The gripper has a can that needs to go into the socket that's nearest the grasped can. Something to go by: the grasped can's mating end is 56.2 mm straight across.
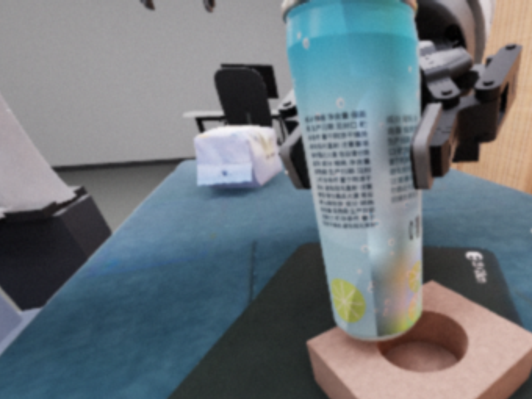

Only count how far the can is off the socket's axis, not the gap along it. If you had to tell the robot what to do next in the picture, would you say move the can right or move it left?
I'd say move it right.
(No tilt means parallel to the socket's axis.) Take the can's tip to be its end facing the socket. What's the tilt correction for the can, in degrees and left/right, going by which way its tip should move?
3° left
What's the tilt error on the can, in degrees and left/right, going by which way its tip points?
3° right
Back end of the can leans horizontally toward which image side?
Left
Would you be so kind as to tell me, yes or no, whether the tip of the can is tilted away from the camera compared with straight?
No
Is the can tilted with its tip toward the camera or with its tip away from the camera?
It's tilted 5° with its tip toward the camera.
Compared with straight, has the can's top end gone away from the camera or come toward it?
Away
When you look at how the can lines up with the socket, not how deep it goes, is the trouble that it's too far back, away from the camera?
Yes
